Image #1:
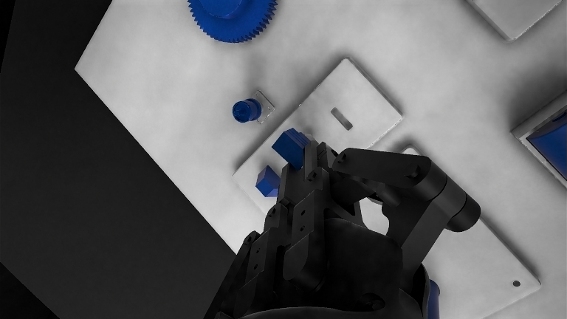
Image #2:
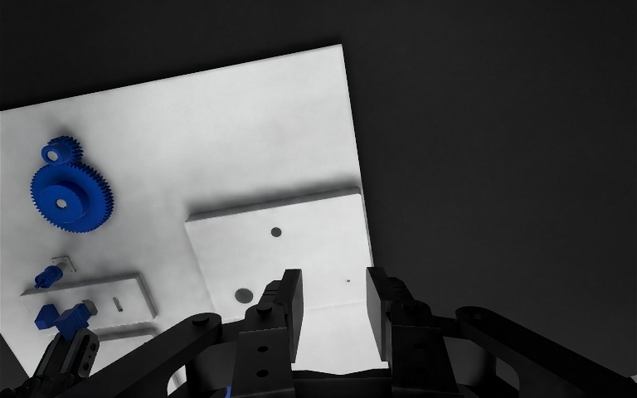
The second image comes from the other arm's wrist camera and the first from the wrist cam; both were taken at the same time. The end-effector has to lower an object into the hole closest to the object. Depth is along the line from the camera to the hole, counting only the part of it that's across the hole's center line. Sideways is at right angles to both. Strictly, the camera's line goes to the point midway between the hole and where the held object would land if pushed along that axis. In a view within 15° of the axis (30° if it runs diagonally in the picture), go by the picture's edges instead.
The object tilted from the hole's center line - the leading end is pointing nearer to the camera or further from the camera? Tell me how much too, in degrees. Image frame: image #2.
Further, 0.7°

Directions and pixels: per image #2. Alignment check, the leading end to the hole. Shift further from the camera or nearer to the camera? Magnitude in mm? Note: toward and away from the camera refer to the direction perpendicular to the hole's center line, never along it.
Further, 2.9 mm

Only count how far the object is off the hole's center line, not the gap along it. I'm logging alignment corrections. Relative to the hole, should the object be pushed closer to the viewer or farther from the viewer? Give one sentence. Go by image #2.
It should be pushed farther from the viewer.

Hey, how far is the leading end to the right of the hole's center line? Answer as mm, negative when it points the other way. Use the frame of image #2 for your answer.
-2.3
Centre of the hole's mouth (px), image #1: (310, 145)
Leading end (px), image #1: (304, 143)
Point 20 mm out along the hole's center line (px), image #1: (301, 152)
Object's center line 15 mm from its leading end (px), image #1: (296, 147)
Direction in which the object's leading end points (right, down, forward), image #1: [0.36, -0.22, 0.91]
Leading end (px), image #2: (84, 310)
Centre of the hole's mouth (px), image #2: (90, 307)
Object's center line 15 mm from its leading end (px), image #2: (74, 321)
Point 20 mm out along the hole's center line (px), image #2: (77, 322)
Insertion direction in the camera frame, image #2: [0.01, -0.37, 0.93]
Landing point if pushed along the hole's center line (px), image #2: (90, 304)
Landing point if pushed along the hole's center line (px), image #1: (308, 140)

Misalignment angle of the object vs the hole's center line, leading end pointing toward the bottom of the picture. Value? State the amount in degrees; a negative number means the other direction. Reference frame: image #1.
0.7

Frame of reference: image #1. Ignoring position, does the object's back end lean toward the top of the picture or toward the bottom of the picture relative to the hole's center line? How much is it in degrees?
Up, 0.7°
